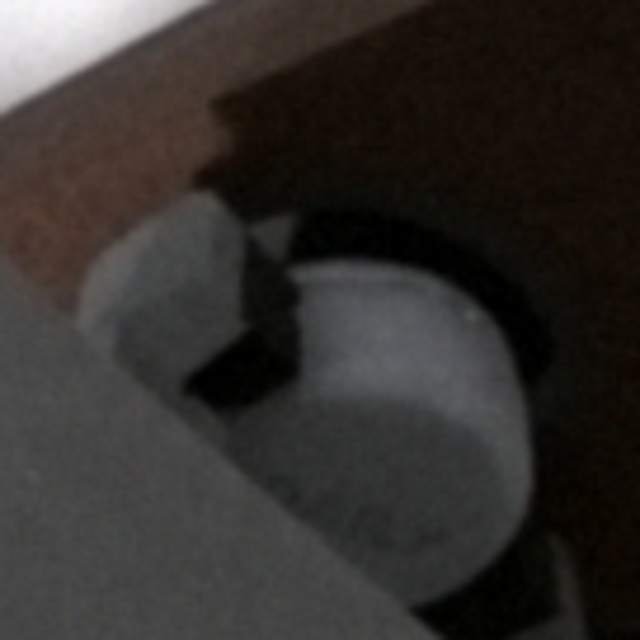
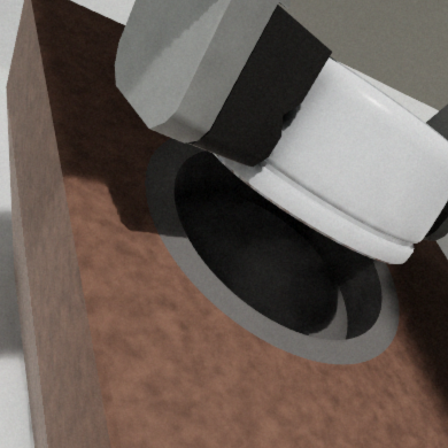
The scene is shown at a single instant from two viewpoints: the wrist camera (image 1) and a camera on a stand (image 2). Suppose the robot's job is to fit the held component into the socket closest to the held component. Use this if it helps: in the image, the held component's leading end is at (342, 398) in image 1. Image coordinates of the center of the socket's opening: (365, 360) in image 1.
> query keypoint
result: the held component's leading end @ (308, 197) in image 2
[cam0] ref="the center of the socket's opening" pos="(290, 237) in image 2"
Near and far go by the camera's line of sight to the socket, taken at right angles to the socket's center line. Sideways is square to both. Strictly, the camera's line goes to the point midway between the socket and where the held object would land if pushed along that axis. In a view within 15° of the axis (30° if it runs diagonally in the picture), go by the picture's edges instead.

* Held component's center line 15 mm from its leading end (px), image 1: (352, 488)
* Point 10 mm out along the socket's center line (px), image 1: (347, 417)
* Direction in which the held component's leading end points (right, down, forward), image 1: [-0.08, -0.45, 0.89]
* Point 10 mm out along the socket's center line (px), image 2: (321, 199)
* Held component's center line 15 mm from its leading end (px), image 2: (357, 116)
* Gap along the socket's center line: 9 mm
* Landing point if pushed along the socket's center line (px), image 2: (279, 233)
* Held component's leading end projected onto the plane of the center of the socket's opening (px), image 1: (359, 346)
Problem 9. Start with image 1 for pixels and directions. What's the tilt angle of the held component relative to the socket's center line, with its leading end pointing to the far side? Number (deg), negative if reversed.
8.1
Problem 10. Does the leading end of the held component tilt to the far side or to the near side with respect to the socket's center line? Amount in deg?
Far side, 8.1 degrees
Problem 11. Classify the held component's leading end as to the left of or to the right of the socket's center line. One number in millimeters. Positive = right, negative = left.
-1
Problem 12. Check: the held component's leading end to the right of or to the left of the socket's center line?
Left
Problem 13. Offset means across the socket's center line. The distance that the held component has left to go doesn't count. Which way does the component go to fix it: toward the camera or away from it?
Away from the camera, 2 mm.
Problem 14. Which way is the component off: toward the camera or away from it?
Toward the camera, 2 mm.
